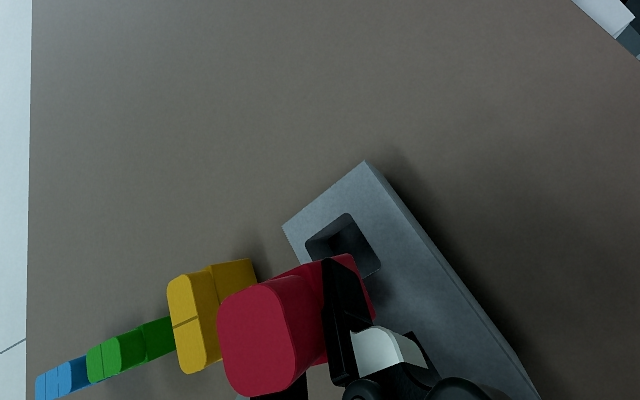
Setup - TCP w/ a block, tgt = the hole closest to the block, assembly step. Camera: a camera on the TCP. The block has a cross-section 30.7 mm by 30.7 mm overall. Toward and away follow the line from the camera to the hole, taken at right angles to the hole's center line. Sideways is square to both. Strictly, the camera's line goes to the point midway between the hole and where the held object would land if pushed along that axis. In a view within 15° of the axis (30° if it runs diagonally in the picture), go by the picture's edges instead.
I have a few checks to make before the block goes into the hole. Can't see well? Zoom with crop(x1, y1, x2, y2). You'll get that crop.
crop(210, 130, 480, 400)
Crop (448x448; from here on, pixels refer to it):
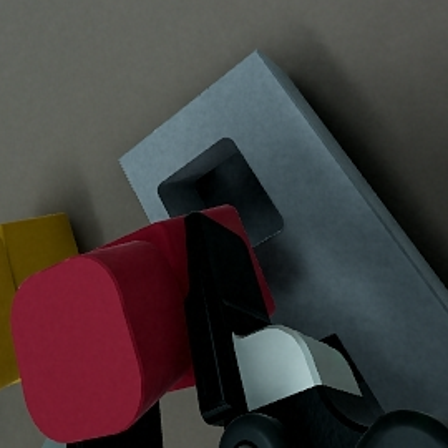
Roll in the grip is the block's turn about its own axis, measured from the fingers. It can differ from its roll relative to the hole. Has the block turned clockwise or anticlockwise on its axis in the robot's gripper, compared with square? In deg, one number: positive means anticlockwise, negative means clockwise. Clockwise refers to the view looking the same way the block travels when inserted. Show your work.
Across its leading end, its midline runs from [189, 220] to [229, 328]
Square in the fingers, that would run from [184, 223] to [235, 325]
So it's rolled about 8° clockwise
So: -8
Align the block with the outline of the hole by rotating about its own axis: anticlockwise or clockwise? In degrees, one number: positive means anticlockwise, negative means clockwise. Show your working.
Across its leading end, its midline runs from [189, 220] to [229, 328]
Matched to the hole, that would run from [183, 223] to [236, 325]
So it's rolled about 9° clockwise
So: 9
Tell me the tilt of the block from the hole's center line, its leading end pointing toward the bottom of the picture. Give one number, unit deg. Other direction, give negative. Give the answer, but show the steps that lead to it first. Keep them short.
Leading end at [208, 272]
50 mm back along its center line: [90, 337]
If it were straight, that would be at [93, 343]
The difference has a component of 6.7 px toward the top of the picture
At about 6.22 px/mm, that's 6.7 / 6.22 = 1.1 mm
Its back end leans asin(1.1 / 50) = 1° that way, so its leading end points toward the bottom of the picture
So: 1
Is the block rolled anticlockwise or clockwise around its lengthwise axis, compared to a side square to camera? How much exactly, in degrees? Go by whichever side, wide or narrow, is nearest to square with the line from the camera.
clockwise, 7°
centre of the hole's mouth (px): [215, 205]
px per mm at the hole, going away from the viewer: 2.9
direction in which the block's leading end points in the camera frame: [0.47, 0.12, 0.87]
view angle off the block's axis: 28°
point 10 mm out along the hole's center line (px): [202, 208]
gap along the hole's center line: 10.7 mm
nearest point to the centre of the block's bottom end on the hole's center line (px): [201, 208]
